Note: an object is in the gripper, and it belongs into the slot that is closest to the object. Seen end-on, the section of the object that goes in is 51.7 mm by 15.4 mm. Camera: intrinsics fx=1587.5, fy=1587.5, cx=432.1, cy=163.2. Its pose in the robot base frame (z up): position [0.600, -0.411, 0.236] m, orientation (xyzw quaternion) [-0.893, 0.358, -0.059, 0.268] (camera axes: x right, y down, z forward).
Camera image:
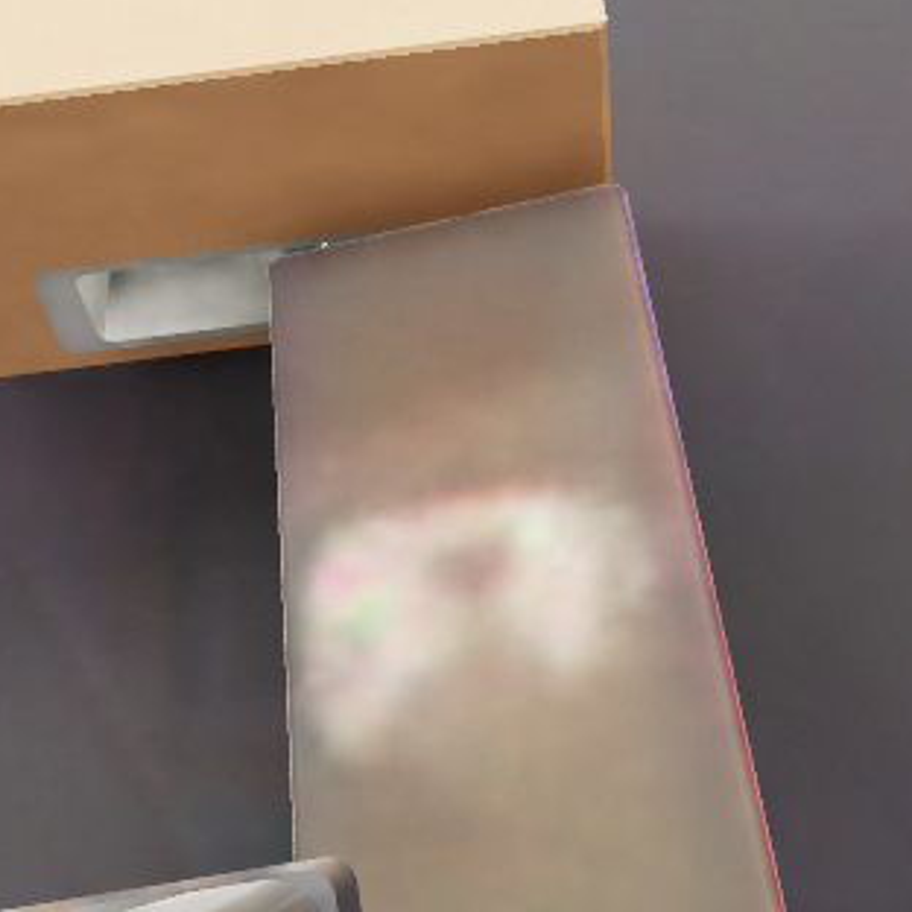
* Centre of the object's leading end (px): (452, 243)
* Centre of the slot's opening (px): (261, 288)
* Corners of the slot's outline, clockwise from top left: (72, 276), (431, 231), (442, 300), (101, 342)
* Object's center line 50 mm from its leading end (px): (494, 570)
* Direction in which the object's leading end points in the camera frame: [-0.10, -0.78, 0.62]
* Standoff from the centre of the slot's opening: 2 mm
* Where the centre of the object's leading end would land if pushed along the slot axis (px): (451, 232)

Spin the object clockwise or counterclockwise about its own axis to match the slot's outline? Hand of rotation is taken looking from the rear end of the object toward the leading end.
Clockwise

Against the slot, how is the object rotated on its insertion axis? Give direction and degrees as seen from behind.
Anticlockwise 7.4°

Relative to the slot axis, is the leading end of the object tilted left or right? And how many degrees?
Left, 1.2°

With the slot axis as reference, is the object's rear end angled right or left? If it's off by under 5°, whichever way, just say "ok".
ok

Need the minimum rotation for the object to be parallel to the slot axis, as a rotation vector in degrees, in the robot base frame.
[-4, 3, -1]

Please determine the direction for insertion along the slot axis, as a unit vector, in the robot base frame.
[0.59, 0.78, -0.20]

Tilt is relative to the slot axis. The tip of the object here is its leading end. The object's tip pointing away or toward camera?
toward

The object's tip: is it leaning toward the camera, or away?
toward

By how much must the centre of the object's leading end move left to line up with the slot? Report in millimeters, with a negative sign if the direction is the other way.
28

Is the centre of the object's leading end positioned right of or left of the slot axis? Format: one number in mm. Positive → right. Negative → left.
28

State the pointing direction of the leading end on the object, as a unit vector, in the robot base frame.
[0.59, 0.80, -0.11]

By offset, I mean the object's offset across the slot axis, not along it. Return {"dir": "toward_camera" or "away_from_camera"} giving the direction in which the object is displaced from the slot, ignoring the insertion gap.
{"dir": "toward_camera"}

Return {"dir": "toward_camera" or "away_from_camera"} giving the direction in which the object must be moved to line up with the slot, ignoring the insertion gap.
{"dir": "away_from_camera"}
